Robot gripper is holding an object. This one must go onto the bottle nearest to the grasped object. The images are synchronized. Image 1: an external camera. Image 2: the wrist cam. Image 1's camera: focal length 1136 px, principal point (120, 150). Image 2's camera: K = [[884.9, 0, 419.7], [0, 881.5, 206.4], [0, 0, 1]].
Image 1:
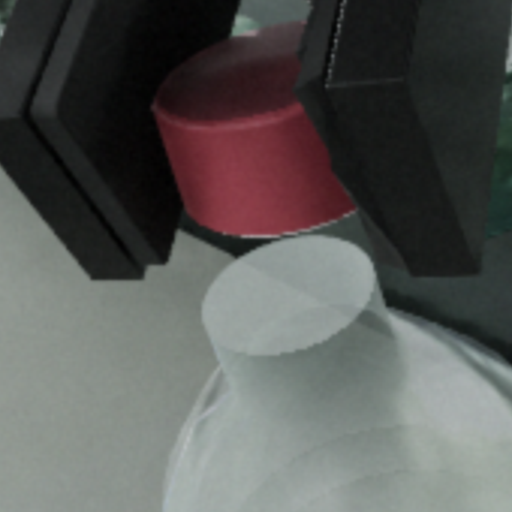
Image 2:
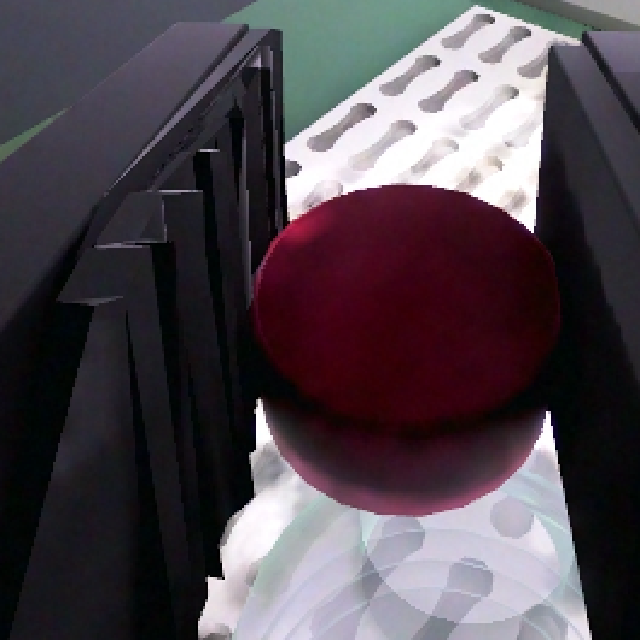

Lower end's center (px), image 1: (294, 178)
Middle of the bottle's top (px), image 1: (286, 291)
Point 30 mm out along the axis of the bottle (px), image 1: (212, 88)
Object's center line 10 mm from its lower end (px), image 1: (271, 99)
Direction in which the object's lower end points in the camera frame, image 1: [0.31, 0.86, 0.41]
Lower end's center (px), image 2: (405, 385)
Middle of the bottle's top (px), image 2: (468, 514)
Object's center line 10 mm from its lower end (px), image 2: (407, 318)
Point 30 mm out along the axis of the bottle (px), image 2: (493, 316)
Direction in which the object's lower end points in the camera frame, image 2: [-0.02, 0.69, 0.72]
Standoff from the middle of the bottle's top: 18.3 mm
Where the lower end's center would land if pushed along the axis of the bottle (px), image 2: (402, 495)
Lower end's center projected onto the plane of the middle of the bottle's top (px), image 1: (335, 301)
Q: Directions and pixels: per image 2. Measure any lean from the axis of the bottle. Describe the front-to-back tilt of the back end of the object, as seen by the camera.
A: Leaning toward the camera
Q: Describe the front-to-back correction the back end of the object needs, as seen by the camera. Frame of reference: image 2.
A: Leaning away from the camera
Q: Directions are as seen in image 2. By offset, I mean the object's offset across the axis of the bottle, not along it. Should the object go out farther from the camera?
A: No
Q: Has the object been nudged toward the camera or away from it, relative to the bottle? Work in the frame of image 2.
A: Away from it
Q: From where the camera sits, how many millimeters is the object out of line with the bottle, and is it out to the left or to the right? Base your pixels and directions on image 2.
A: 6.9 mm, to the left
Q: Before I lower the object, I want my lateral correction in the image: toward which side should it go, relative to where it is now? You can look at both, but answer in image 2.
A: The right.
